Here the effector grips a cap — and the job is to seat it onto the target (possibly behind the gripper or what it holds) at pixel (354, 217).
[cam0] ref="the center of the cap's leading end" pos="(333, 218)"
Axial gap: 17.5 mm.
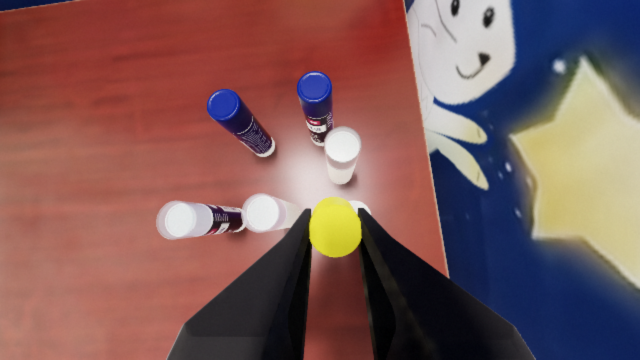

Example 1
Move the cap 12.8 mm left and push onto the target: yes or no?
No. That move goes the wrong way. Tilt the cap's tail end 14° up in the image, pivoting on its leading end. Move the cap 12.8 mm right. Then slide it straight on.
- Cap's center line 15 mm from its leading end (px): (334, 225)
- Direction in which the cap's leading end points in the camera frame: [0.04, -0.08, 1.00]
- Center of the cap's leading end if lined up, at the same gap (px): (356, 217)
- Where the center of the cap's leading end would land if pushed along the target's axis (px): (334, 218)
